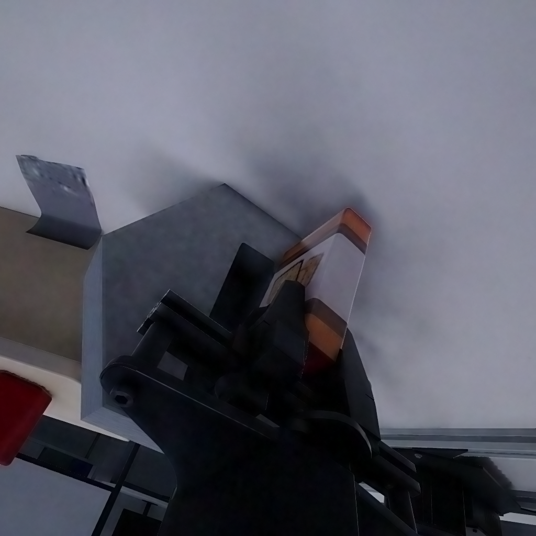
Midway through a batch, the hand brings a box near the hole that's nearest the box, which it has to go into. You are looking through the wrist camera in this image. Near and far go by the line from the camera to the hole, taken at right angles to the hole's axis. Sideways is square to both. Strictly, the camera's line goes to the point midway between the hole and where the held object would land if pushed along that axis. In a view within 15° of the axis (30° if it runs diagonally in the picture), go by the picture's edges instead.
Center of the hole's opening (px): (236, 313)
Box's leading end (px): (273, 312)
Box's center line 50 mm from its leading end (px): (345, 272)
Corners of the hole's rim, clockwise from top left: (241, 239), (275, 262), (229, 408), (179, 384)
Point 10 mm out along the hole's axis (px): (247, 305)
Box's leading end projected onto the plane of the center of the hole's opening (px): (272, 313)
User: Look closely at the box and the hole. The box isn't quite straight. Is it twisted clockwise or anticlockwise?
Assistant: clockwise
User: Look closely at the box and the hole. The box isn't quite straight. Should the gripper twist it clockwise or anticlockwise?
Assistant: anticlockwise
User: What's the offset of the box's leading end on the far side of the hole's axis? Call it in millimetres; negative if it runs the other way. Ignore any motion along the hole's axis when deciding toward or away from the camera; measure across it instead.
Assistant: +18.6
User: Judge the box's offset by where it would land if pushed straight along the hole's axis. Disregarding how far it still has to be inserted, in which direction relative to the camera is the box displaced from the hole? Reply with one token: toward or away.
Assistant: away
